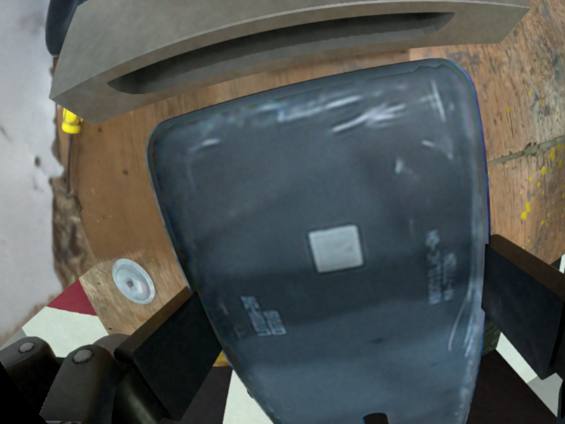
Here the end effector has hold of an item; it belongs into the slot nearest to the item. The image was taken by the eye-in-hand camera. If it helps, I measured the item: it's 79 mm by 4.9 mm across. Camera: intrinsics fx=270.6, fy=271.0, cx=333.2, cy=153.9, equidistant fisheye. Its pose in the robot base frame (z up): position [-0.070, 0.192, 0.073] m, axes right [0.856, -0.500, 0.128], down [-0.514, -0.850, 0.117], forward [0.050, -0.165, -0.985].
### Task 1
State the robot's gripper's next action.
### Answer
Swing the item's rear end 21 degrees toward the camera, pivoting on its leading end. Twist it 9 degrees clockwise, as seen from its rear end. Then push it straight in.
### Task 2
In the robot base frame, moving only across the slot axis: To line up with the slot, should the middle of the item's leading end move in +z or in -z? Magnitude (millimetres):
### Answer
1.9 mm +z
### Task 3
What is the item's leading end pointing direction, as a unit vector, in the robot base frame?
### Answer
[0.32, 0.95, -0.03]
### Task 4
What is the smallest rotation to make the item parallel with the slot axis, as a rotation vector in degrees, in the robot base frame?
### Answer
[-20, 7, 1]
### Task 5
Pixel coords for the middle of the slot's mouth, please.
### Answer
[282, 44]
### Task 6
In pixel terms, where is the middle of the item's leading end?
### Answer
[291, 85]
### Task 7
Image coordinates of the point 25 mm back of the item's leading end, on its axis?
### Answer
[316, 200]
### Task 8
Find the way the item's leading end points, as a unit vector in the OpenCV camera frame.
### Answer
[-0.21, -0.97, -0.11]
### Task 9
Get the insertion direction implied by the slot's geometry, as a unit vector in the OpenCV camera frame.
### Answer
[-0.25, -0.94, 0.24]
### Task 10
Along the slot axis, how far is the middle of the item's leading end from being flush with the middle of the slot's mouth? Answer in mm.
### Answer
9.9 mm
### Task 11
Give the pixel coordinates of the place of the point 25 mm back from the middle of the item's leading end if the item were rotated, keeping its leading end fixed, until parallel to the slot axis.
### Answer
[318, 204]
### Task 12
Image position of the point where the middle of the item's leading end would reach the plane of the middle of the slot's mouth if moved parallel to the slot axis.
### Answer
[283, 49]
